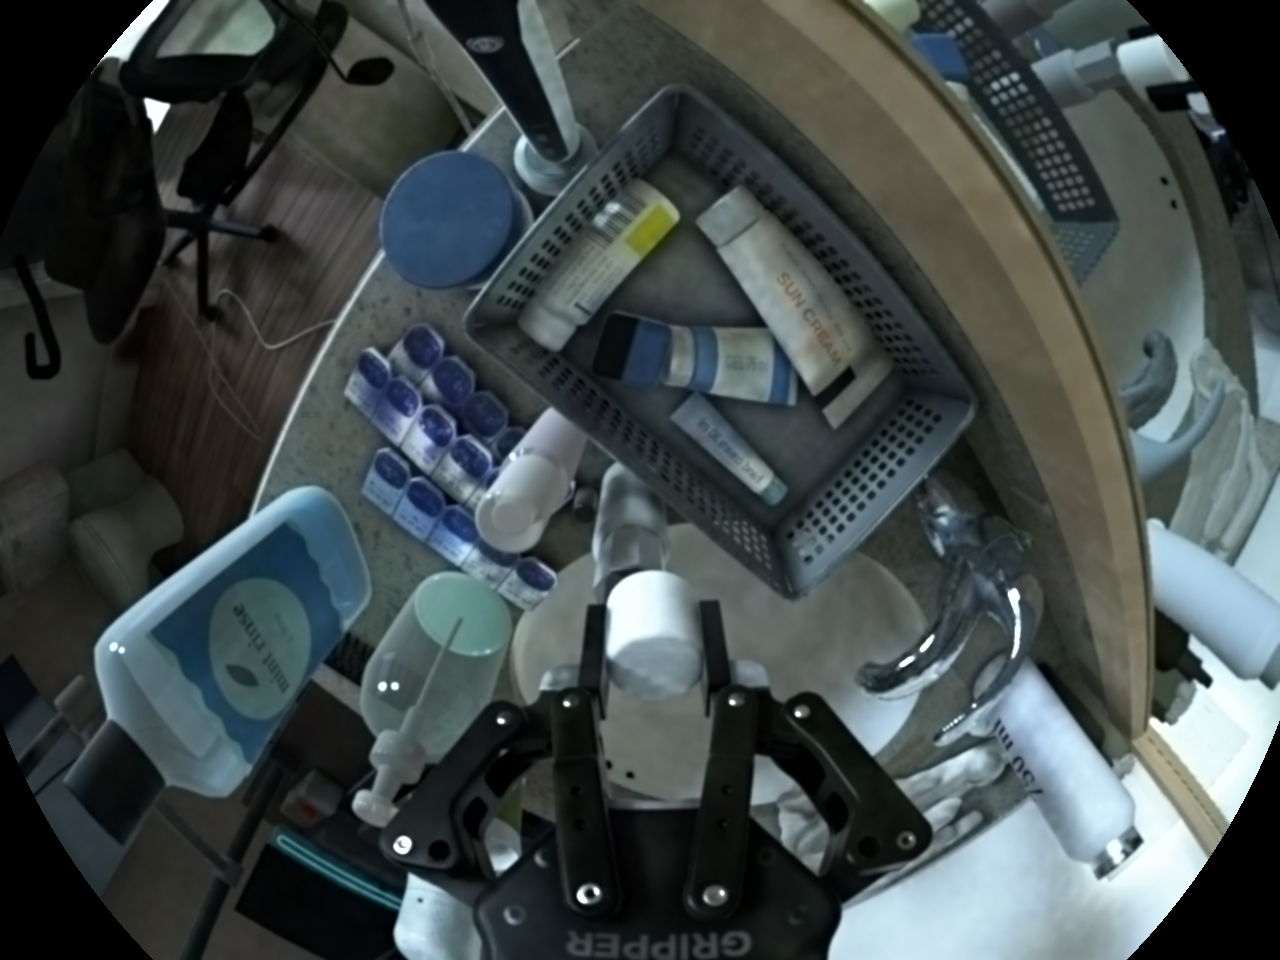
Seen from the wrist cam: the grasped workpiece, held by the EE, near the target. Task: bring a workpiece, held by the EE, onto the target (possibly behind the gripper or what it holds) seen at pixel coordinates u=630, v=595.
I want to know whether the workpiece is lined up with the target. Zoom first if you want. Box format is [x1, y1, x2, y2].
[560, 480, 770, 690]
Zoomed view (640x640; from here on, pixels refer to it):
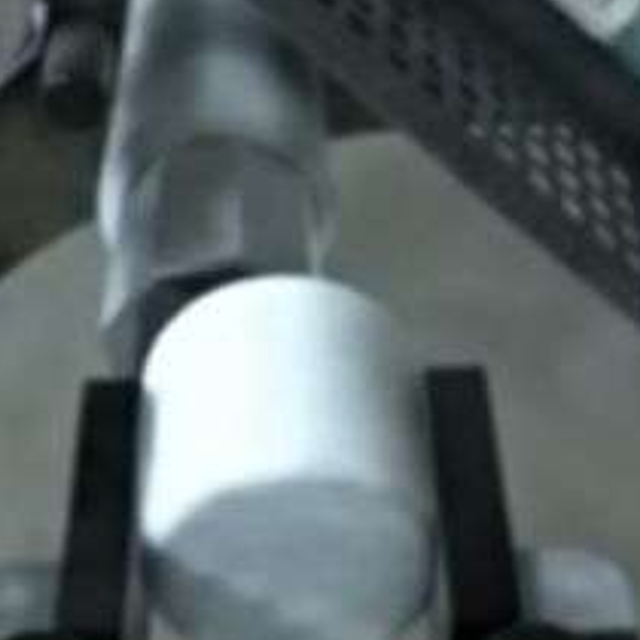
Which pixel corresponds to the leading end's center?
(283, 382)
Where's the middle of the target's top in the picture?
(215, 352)
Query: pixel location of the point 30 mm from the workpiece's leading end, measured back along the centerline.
(290, 552)
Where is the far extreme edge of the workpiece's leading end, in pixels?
(283, 482)
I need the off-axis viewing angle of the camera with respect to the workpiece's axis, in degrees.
38.6°
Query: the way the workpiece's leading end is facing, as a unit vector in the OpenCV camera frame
[0.00, -0.40, 0.92]
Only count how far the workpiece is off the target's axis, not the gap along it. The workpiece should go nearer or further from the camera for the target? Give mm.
Nearer, 2.7 mm.
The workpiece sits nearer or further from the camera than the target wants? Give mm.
Further, 2.7 mm.
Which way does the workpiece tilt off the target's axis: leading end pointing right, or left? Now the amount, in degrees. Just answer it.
Right, 0.2°
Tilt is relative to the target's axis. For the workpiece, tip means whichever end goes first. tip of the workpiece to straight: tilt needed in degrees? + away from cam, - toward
+2.6°
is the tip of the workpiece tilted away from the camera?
no
